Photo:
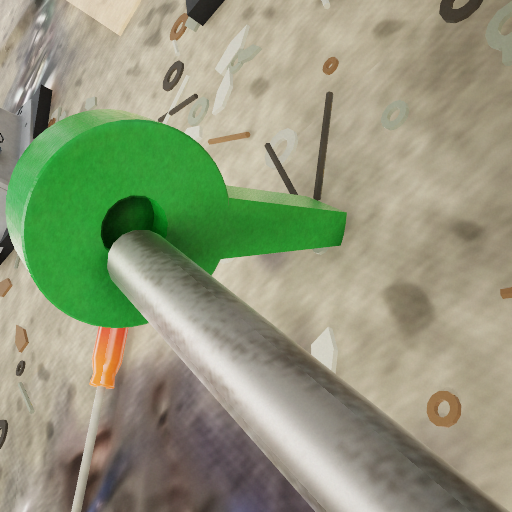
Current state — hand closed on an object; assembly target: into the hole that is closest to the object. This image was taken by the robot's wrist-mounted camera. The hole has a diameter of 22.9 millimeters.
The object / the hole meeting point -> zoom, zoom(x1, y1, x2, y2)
zoom(70, 130, 280, 340)
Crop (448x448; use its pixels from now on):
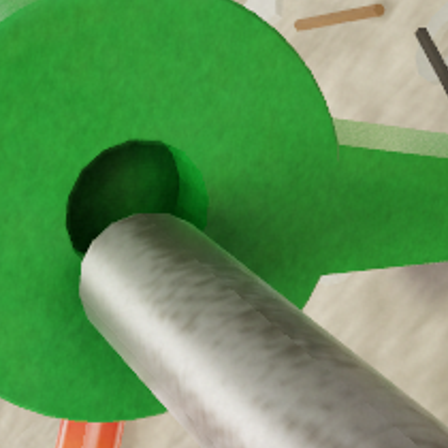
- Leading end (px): [141, 273]
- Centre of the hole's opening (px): [139, 211]
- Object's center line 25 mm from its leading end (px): [202, 330]
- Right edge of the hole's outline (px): [209, 200]
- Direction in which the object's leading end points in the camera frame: [-0.50, -0.32, 0.80]
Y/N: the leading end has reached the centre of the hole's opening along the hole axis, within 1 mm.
Yes
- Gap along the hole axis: 1 mm
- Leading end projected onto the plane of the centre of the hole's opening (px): [139, 271]
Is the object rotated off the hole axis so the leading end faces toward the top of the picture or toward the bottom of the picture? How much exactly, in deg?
1° up
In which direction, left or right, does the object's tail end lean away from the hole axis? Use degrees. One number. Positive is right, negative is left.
0
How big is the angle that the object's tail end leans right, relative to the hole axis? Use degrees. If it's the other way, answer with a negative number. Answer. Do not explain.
0
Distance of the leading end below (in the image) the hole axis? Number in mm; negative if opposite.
10
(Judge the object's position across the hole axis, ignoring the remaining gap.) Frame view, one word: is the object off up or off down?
down
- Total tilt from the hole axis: 1°
